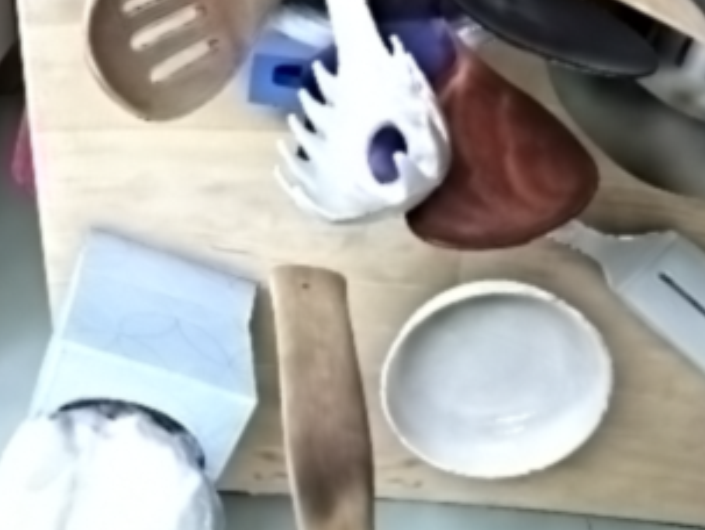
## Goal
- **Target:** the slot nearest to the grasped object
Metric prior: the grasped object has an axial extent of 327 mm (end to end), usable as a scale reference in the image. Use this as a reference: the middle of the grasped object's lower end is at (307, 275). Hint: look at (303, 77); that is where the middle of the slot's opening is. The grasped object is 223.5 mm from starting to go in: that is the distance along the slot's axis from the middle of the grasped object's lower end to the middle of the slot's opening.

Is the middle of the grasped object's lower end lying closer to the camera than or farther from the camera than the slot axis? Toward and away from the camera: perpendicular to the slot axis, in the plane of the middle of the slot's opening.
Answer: farther
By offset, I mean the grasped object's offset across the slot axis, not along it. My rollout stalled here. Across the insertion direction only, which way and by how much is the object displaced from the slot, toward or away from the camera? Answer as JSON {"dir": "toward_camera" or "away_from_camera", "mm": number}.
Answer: {"dir": "away_from_camera", "mm": 2.0}
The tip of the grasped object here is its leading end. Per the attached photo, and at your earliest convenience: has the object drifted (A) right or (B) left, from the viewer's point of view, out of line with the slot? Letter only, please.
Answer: B
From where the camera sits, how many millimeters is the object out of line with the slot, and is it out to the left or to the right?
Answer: 3.8 mm, to the left
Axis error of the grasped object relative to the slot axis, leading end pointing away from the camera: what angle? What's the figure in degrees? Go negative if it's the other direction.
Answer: +8.3
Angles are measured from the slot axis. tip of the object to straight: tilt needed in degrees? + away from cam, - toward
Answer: -8.3°
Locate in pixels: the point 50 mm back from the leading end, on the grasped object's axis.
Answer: (313, 328)
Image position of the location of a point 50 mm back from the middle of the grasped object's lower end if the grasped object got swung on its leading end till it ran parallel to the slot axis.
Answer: (310, 348)
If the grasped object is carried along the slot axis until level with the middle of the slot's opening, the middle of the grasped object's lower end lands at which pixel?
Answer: (296, 81)
